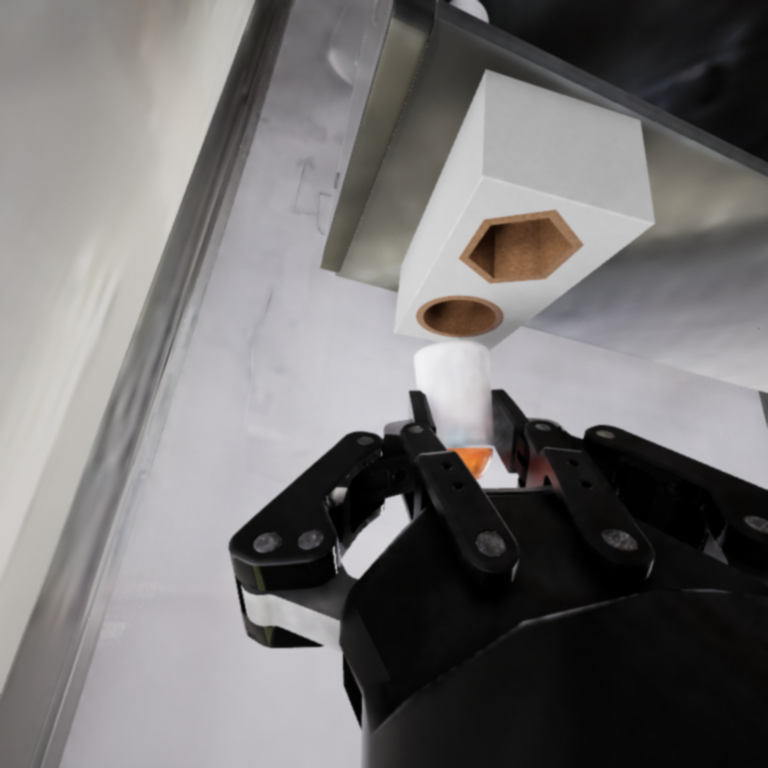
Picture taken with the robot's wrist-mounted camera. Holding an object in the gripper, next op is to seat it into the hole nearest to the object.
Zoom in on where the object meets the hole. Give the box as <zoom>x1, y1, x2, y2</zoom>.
<zoom>310, 230, 560, 480</zoom>
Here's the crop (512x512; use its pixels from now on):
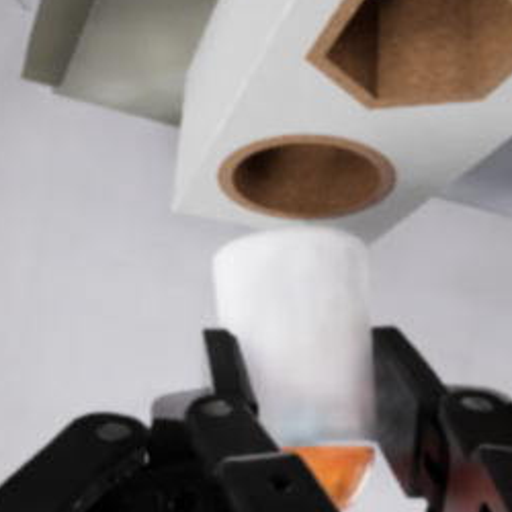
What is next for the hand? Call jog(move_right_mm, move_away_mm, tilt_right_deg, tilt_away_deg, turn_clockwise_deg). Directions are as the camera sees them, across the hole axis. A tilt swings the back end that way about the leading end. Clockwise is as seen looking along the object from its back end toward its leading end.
jog(3.1, 7.3, -7, -5, 0)
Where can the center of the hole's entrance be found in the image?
[304, 181]
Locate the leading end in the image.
[288, 250]
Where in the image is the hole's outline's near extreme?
[307, 142]
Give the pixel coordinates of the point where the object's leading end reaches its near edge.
[289, 223]
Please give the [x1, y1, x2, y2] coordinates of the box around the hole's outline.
[231, 143, 380, 213]
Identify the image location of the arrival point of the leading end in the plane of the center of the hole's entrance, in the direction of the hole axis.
[292, 166]
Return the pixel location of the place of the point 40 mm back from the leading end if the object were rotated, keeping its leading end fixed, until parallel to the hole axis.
[278, 420]
